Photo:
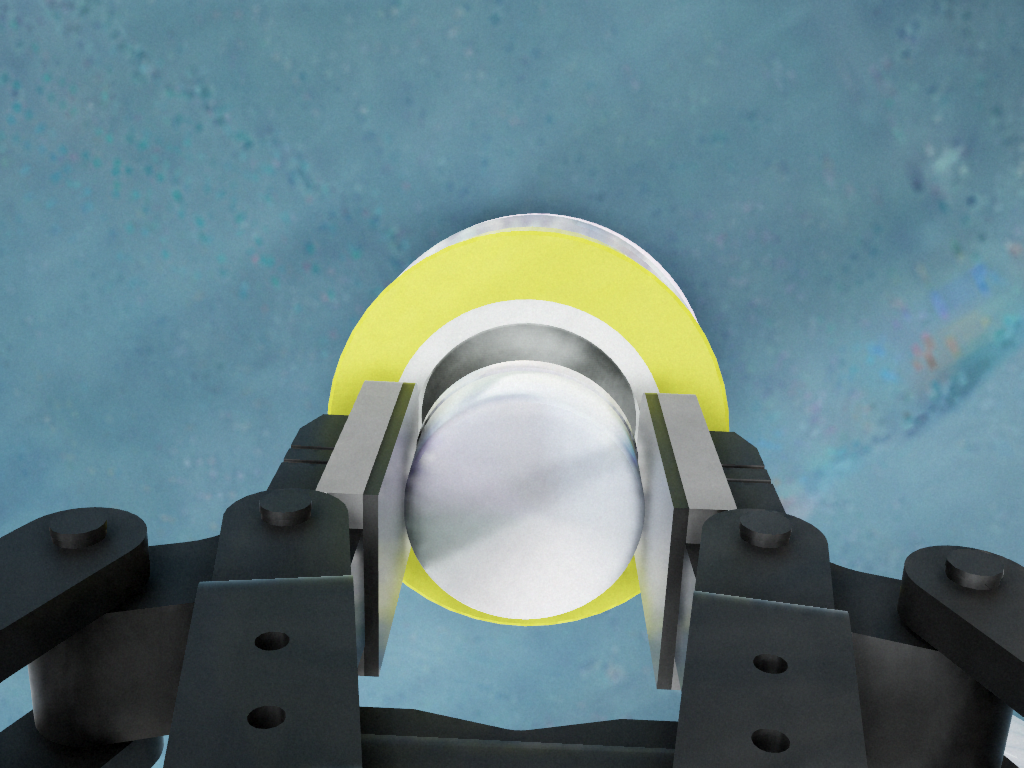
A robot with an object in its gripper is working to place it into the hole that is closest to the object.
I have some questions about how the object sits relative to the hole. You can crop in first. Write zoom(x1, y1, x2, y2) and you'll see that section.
zoom(330, 270, 760, 700)
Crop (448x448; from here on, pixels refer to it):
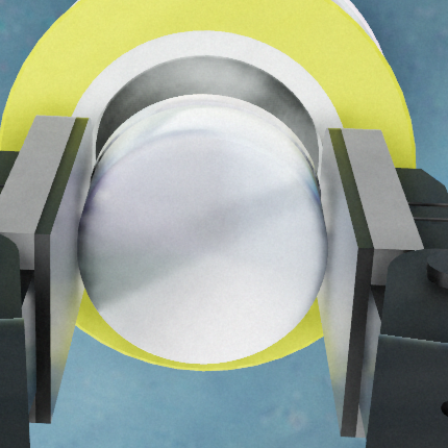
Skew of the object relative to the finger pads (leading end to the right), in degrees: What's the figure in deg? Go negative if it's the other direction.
+1
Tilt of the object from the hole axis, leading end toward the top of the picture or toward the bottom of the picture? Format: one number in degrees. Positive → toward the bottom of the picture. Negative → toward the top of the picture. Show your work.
Leading end at (204, 198)
10 mm back along its center line: (203, 226)
If it were straight, that would be at (203, 215)
The difference has a component of 11.1 px toward the bottom of the picture
At about 7.82 px/mm, that's 11.1 / 7.82 = 1.4 mm
Its rear end leans asin(1.4 / 10) = 8° that way, so its leading end points toward the top of the picture
Final answer: -8
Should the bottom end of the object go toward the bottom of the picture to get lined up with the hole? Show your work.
Leading end at (204, 198), hole at (205, 171)
Gap along the axis ≈ 2.1 mm
Pushed straight in, it lands at (205, 194)
Its miss has a component of 23.7 px toward the bottom of the picture
Scale that way ≈ 7.31 px/mm
Offset = 23.7 / 7.31 = 3.2 mm
Final answer: No
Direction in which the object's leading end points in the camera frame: [0.03, -0.29, 0.96]
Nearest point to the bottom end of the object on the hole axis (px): (204, 174)
